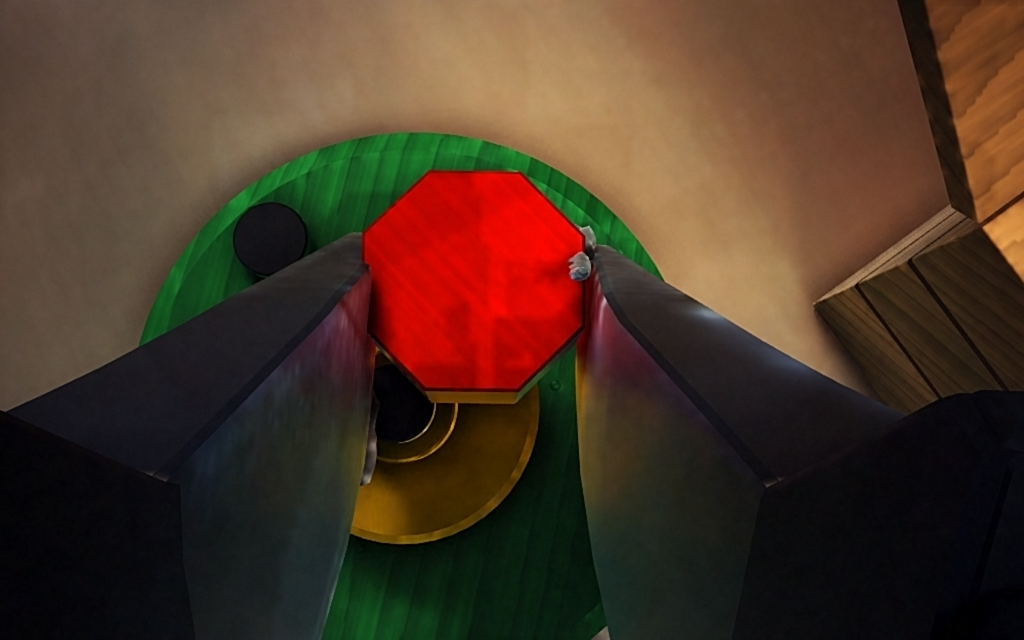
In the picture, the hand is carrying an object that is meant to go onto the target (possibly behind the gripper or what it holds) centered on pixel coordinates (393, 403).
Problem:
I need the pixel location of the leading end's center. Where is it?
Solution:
(474, 304)

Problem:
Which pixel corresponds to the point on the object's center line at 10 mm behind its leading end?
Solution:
(473, 288)

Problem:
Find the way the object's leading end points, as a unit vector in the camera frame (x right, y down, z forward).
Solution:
[-0.02, 0.14, 0.99]

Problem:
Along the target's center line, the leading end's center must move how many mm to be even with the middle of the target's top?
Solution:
Hard to tell from nearly end-on: about 0 to 3 mm. A look from the side would help.

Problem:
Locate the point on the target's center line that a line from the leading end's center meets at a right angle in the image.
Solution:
(393, 402)

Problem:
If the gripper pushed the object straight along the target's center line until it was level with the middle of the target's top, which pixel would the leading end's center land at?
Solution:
(474, 305)

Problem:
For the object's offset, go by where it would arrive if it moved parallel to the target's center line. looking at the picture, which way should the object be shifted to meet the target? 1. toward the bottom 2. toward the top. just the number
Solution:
1

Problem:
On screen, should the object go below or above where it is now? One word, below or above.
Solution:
below

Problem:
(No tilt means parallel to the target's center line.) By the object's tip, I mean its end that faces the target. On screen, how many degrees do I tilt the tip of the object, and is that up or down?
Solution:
2°, up

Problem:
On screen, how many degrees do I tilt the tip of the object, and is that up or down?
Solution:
2°, up
